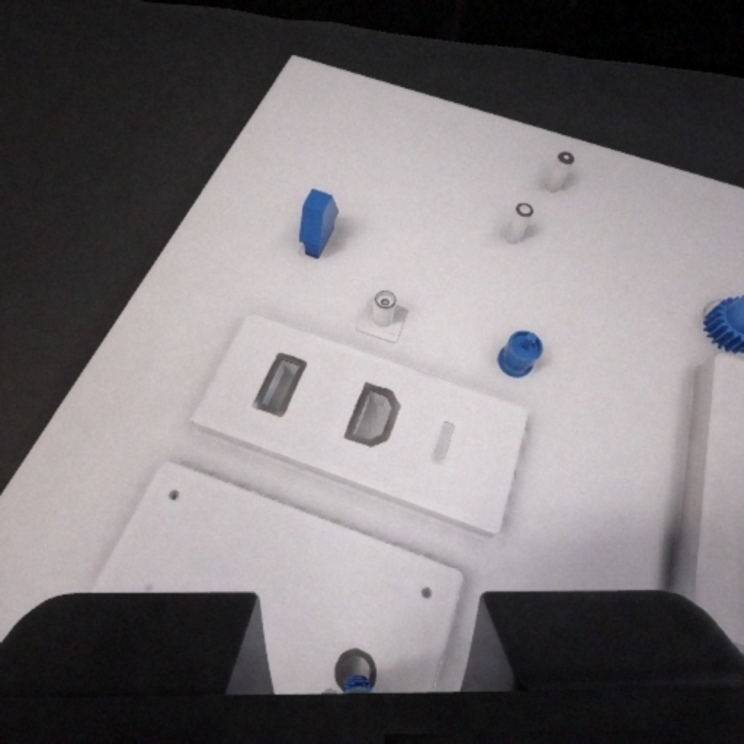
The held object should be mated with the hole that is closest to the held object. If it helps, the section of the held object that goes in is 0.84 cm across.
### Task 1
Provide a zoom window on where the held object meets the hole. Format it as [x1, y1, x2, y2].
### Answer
[270, 594, 420, 744]
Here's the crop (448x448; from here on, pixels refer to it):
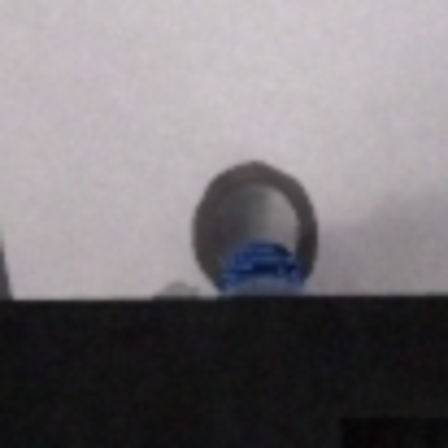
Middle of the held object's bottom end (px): (262, 285)
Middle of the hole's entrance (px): (255, 233)
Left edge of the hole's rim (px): (211, 233)
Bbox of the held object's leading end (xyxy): [220, 239, 304, 332]
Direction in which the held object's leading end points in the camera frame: [-0.03, 0.25, 0.97]

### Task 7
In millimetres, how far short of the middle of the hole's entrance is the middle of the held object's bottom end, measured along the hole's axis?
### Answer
Hard to tell from nearly end-on: about 0 to 15 mm. A look from the side would help.
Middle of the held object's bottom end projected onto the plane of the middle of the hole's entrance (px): (261, 282)

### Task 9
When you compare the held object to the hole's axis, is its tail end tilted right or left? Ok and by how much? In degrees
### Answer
Can't tell exactly from this view: somewhere between 22° left and 22° right. I'd look again from closer, or from another side.

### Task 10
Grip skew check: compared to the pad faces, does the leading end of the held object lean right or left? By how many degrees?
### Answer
Unclear from this view: probably between 29° left and 14° right. A closer look or another angle would help.

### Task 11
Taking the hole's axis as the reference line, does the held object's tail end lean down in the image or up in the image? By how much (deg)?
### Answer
Unclear from this view: probably between 6° down and 45° down. A closer look or another angle would help.

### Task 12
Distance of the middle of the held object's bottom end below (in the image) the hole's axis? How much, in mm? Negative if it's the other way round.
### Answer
+4.4

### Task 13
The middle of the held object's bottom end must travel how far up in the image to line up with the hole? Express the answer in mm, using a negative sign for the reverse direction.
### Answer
+4.4
